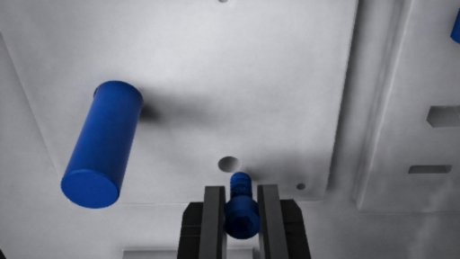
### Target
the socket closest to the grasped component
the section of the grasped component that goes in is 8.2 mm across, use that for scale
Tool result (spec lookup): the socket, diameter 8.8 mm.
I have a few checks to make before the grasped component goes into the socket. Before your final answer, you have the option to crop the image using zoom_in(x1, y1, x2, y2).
zoom_in(150, 110, 290, 250)
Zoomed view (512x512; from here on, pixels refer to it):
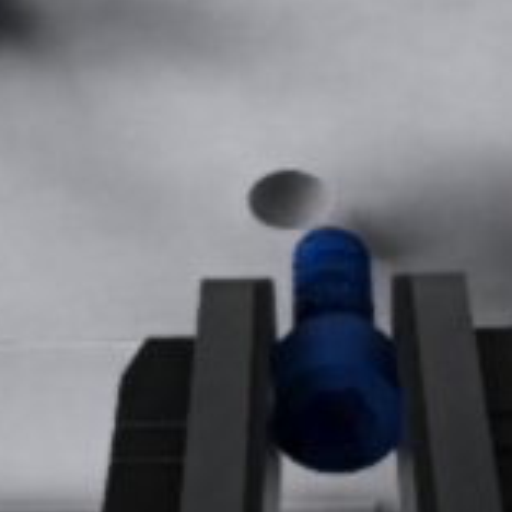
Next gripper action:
Swing the grasped component's tail end 15° away from the camera, pivoting on its leading end. Shift the grasped component 4.3 mm left and 4.2 mm toward the camera. Then push it straight in.
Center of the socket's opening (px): (290, 201)
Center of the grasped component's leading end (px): (331, 257)
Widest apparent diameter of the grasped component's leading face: 78 px
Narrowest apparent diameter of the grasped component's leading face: 66 px
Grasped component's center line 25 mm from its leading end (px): (336, 399)
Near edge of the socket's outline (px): (289, 171)
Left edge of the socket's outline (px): (249, 201)
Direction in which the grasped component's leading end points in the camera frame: [0.00, -0.43, 0.90]
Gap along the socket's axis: 4.4 mm
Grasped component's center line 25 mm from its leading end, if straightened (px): (335, 450)
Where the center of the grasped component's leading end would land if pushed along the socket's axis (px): (330, 227)
